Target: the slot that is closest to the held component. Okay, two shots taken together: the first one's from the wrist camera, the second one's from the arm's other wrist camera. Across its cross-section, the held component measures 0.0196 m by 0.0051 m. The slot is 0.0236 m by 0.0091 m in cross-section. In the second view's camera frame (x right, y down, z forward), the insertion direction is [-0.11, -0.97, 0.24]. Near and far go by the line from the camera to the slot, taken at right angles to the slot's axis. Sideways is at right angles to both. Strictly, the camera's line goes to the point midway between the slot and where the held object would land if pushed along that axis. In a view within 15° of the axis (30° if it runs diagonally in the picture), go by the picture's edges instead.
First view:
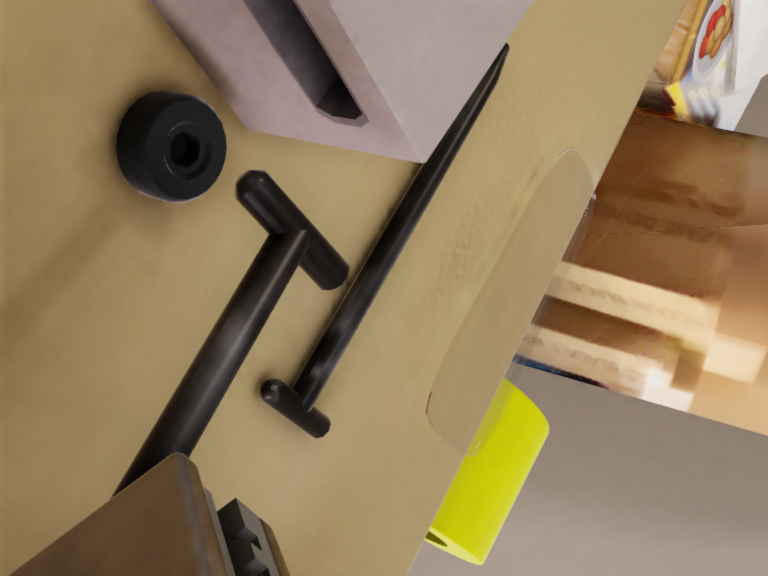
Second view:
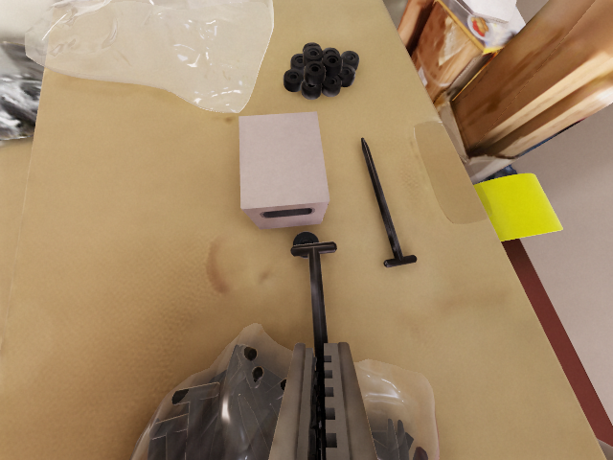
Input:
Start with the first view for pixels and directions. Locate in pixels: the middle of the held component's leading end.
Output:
(302, 217)

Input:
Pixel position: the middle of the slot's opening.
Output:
(301, 52)

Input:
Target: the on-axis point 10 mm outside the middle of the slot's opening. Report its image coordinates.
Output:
(257, 110)

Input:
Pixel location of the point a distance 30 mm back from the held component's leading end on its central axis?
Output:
(179, 429)

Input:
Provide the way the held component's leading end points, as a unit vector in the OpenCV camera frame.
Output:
[0.40, -0.80, 0.45]

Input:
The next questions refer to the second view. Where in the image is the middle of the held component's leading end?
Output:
(313, 243)

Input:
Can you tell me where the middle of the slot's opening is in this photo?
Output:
(287, 213)

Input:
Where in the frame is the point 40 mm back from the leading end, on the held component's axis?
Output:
(322, 353)

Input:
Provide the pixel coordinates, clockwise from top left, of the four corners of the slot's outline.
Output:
(261, 212), (312, 207), (311, 214), (265, 218)

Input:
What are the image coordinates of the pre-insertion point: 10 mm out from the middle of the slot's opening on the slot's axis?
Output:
(289, 233)

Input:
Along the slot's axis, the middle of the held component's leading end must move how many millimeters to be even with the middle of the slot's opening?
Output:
17.4 mm

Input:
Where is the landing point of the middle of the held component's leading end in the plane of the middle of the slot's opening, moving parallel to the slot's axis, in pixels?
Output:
(308, 206)

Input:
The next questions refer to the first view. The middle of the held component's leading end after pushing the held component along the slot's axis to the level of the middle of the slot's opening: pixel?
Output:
(375, 114)

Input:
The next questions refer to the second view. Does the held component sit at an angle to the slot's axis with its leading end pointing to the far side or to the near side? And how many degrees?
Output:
far side, 10°

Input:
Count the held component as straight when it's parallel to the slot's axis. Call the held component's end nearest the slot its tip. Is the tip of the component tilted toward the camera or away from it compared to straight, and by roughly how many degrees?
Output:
Away from the camera, 10°

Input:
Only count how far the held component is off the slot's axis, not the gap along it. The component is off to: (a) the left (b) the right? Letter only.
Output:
b

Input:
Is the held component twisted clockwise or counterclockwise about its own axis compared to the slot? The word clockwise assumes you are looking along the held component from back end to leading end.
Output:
counterclockwise

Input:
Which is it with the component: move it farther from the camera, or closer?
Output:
Move it farther from the camera, 6.8 mm.

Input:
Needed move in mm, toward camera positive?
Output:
-6.8 mm

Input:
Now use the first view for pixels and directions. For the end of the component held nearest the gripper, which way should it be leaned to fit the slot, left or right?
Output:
left

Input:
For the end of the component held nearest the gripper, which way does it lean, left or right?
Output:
right
